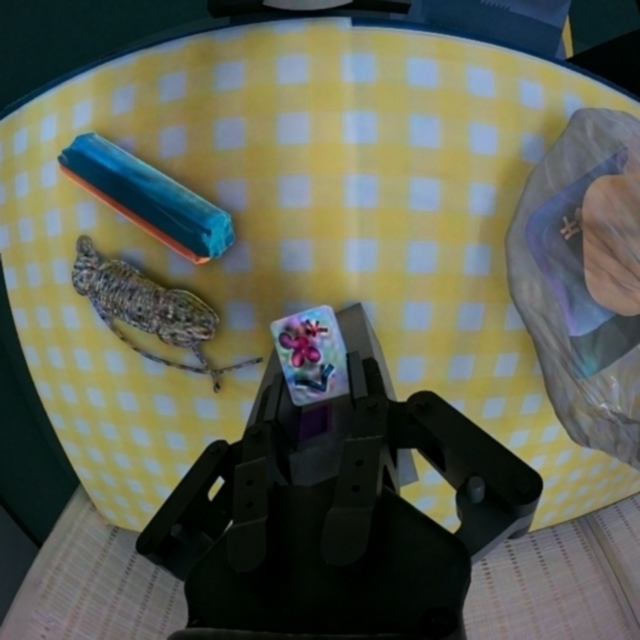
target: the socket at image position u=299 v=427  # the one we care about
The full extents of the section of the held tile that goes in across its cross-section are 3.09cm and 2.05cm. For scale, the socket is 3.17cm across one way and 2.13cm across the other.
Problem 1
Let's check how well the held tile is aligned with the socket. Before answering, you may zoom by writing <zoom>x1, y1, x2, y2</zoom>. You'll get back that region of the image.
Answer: <zoom>200, 210, 450, 460</zoom>
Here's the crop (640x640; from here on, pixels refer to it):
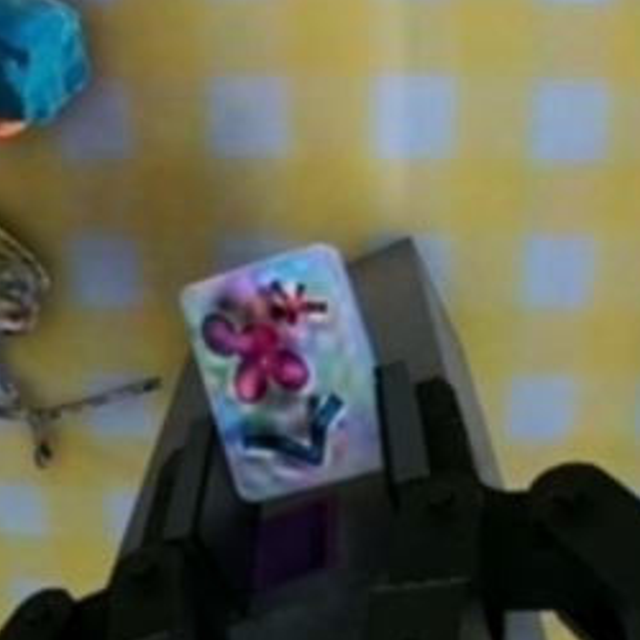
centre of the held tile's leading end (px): x=325, y=474
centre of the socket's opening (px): x=255, y=555
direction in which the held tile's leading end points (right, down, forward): [0.28, 0.96, -0.03]
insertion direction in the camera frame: [0.44, 0.84, 0.31]
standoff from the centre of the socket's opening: 9.3 mm
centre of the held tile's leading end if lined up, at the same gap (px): x=233, y=522

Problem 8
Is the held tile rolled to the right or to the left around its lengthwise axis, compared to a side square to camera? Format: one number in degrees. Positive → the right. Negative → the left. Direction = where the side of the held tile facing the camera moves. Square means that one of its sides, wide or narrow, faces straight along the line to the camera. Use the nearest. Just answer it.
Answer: -9

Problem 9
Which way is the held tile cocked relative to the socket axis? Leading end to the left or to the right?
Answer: left

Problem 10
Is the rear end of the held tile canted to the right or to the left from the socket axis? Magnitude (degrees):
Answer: 15 degrees right

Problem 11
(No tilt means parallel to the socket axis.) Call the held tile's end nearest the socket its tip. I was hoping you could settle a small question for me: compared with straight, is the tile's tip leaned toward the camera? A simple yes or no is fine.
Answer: Yes

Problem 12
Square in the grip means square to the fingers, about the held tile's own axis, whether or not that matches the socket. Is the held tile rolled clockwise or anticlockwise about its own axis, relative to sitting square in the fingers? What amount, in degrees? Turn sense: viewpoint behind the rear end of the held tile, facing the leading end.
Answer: 3 degrees anticlockwise

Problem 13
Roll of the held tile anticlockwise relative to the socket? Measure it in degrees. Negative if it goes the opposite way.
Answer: 3
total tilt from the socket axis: 23 degrees
